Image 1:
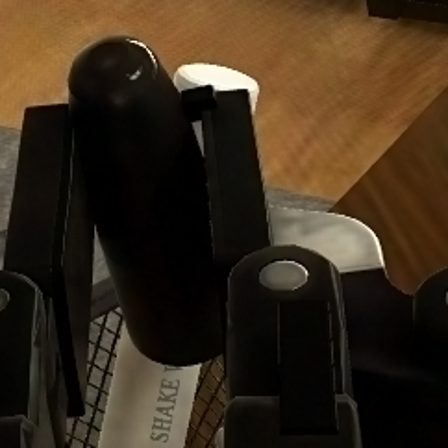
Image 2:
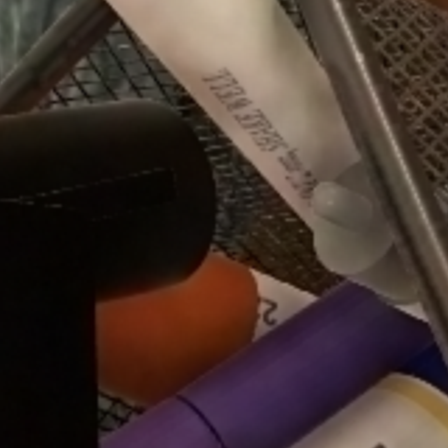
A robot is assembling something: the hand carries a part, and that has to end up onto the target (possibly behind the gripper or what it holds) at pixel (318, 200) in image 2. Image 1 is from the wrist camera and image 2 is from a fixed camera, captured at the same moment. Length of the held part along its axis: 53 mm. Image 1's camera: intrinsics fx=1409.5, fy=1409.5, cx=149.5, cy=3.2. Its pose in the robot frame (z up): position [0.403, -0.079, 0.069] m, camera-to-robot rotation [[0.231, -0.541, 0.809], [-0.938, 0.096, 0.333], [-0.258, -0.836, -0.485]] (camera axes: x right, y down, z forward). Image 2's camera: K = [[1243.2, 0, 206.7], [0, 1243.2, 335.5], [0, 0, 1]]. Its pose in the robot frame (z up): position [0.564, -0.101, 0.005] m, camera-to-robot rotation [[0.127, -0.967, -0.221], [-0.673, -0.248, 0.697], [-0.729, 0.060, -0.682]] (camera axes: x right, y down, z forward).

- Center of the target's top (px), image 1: (225, 431)
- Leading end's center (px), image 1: (188, 315)
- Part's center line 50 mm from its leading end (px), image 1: (113, 70)
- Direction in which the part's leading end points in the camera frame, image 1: [0.21, 0.76, 0.61]
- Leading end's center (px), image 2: (148, 195)
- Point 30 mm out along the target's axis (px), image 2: (106, 195)
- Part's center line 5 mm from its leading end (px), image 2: (110, 201)
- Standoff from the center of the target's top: 24.9 mm
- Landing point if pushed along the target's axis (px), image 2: (319, 199)
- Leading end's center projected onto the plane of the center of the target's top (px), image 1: (226, 430)
